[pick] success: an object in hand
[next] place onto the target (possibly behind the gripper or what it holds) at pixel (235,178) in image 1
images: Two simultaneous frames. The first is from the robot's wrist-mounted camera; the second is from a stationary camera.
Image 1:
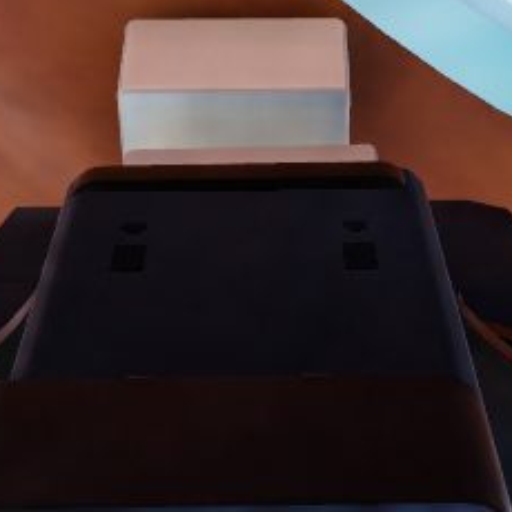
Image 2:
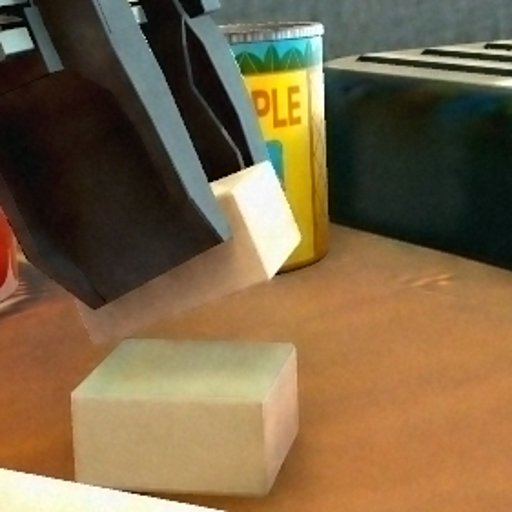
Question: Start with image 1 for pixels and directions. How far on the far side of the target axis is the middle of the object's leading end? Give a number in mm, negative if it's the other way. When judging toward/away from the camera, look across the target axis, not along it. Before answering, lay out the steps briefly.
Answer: Image 1: leading end at [252, 255], target at [235, 178]
Image 2: leading end at [204, 292], target at [187, 365]
Let g be the gap along the axis, d the offset away from image 1's camera, and s the offset to the right in image 1
s ≈ 2.4 mm
In image 1 it looks 9.6 mm out along the axis: 0.68 g + 0.73 d - 0.01 s = 9.6
In image 2 it looks 11.4 mm out along the axis: 0.96 g - 0.08 d + 0.28 s = 11.4
Solving: g = 11.4 mm, d = 2.6 mm
=> 2.6

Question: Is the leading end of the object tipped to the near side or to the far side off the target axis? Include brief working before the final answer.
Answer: Leading end at [252, 255]
10 mm back along its center line: [252, 290]
If it were straight, that would be at [251, 315]
The difference has a component of 20.9 px to the near side
At about 5.74 px/mm, that's 20.9 / 5.74 = 3.6 mm
Its tail end leans asin(3.6 / 10) = 21° that way, so its leading end points to the far side
=> far side
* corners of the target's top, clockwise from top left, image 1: [115, 89], [351, 88], [346, 258], [129, 259]
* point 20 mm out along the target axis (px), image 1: [232, 291]
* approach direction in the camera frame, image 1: [-0.01, -0.58, 0.81]
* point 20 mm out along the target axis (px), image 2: [182, 242]
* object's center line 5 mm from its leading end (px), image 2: [191, 263]
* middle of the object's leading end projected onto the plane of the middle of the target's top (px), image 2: [207, 361]
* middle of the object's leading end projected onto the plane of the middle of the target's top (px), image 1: [253, 192]

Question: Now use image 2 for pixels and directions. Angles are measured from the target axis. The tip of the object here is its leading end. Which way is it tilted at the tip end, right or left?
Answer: right

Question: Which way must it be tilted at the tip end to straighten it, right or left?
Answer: left
